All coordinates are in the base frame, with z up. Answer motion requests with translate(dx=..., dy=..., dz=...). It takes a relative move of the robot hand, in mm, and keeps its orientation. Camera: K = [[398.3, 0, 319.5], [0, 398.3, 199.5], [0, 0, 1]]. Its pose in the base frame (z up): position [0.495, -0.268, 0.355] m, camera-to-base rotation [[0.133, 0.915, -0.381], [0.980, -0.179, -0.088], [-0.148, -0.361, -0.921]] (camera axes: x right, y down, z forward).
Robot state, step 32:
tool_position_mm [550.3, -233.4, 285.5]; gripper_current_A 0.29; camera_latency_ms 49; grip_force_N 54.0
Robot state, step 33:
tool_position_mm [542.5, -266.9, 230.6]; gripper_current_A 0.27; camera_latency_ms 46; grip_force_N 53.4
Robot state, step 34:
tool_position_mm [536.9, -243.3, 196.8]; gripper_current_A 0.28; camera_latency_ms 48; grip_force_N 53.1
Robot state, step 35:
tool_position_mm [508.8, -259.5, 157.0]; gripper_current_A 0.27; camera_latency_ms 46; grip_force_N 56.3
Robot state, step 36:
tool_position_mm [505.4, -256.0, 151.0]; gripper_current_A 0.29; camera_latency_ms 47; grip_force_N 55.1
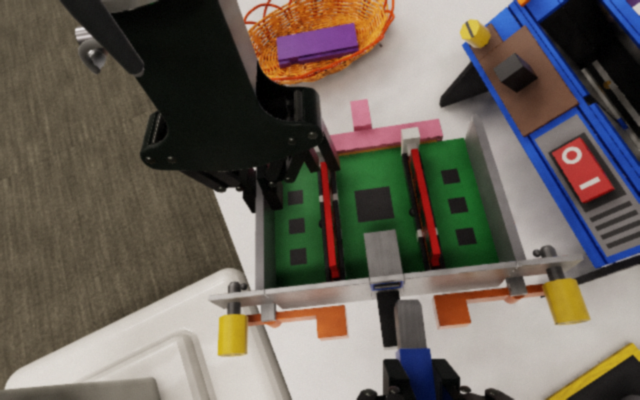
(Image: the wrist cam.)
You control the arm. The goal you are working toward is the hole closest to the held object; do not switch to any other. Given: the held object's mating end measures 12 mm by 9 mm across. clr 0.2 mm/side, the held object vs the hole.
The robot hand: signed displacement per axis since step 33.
[-37.1, 10.9, -79.6]
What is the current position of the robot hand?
[505.4, -256.0, 151.0]
